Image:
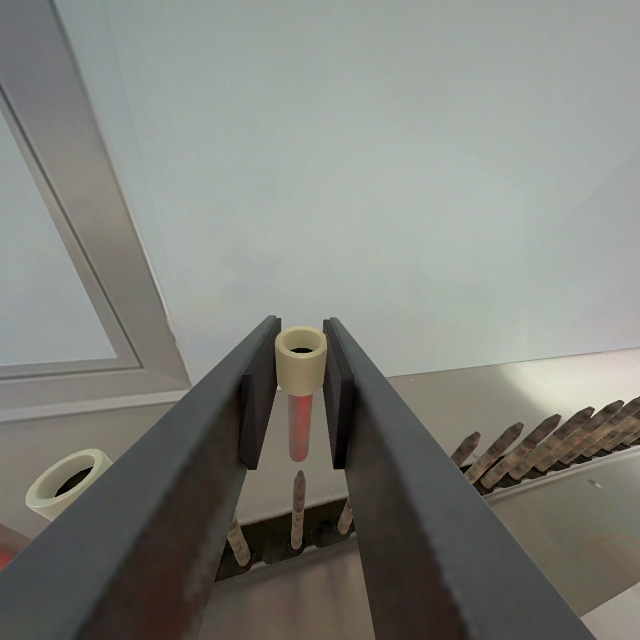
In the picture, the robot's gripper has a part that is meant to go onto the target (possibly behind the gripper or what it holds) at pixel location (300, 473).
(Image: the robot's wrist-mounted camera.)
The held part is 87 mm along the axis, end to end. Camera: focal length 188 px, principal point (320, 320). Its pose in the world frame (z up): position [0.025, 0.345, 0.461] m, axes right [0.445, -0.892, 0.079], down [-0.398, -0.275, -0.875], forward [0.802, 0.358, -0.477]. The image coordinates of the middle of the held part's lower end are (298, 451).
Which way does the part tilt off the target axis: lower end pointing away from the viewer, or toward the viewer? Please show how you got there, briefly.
Lower end at (298, 451)
50 mm back along its center line: (300, 399)
If it were straight, that would be at (301, 397)
The difference has a component of 2.2 px toward the viewer
At about 1.7 px/mm, that's 2.2 / 1.7 = 1.3 mm
Its top leans asin(1.3 / 50) = 1° that way, so its lower end points away from the viewer
So: away
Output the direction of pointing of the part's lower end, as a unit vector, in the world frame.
[0.03, 0.01, -1.00]
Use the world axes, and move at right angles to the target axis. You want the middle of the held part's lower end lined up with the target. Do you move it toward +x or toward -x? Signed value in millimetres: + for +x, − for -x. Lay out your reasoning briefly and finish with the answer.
Move to the right ≈ 1.9 mm, along [0.48, -0.88, 0.00]
Move away from the viewer ≈ -2.9 mm, along [0.88, 0.48, 0.00]
x: 1.9 × 0.48 + -2.9 × 0.88 = -1.6 mm
So: -1.6
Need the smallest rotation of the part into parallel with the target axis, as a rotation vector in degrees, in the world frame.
[0, 2, 0]
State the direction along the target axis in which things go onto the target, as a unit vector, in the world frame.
[0.00, 0.00, -1.00]
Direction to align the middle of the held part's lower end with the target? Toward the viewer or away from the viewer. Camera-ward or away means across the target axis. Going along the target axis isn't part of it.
toward
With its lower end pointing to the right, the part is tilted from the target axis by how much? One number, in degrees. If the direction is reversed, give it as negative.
0
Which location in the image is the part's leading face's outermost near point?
(298, 462)
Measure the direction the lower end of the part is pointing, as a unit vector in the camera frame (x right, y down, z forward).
[-0.07, 0.86, 0.50]
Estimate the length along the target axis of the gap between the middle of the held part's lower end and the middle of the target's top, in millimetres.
22.3 mm
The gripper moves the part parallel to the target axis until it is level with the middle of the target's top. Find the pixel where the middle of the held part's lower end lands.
(297, 468)
